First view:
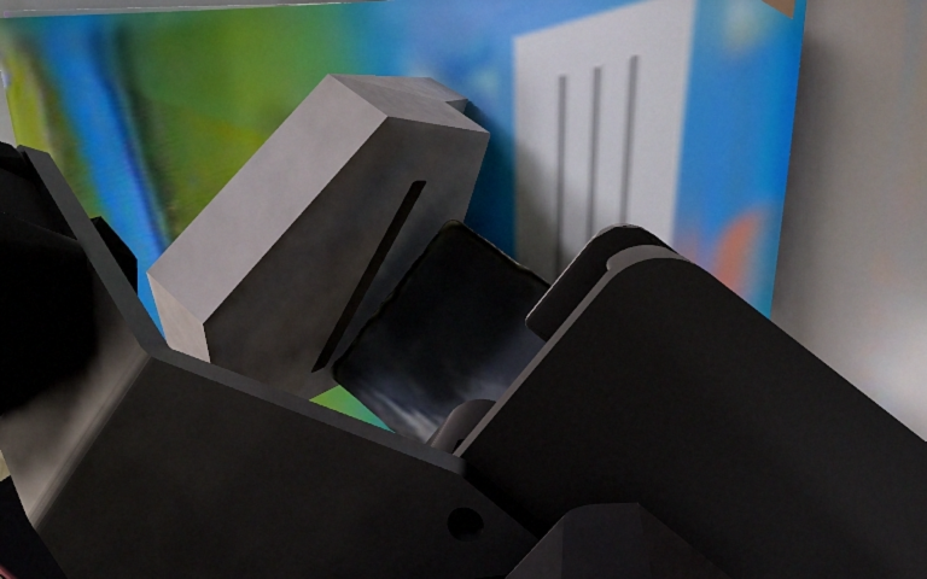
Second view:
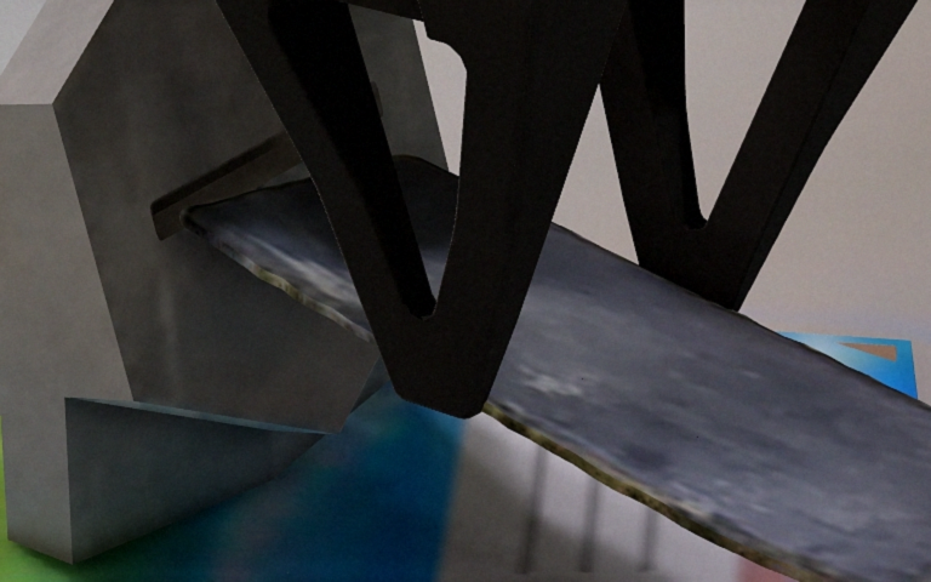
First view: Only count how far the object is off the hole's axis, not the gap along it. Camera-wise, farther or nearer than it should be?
Farther
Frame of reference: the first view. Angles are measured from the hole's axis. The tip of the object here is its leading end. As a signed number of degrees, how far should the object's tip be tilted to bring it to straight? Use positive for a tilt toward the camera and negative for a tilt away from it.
-21°
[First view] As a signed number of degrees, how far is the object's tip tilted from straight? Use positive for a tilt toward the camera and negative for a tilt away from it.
+21°
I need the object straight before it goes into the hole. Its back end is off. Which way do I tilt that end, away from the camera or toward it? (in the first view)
Toward the camera.
